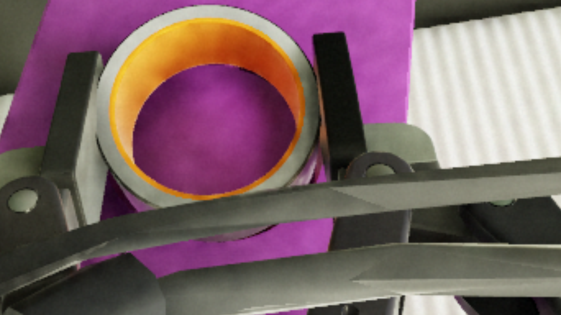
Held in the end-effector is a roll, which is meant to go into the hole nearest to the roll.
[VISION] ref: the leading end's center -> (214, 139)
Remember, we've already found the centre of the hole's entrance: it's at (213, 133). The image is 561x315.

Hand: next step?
Tilt the roll's back end 5° right and 7° away from the camera, pivoting on its leading end. Shift the roll 0.003 m away from the camera. Then slide it straight in.

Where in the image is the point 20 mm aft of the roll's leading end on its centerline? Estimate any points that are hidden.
(211, 109)

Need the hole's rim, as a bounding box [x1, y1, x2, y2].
[99, 38, 324, 241]

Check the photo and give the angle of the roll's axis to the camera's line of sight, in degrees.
18°

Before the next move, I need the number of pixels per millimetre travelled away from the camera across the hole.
3.9

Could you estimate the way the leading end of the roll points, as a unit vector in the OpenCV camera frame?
[0.00, 0.44, 0.90]

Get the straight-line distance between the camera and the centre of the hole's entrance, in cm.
19.9 cm

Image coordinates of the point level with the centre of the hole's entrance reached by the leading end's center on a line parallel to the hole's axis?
(214, 145)

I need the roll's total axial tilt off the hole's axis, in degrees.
8°
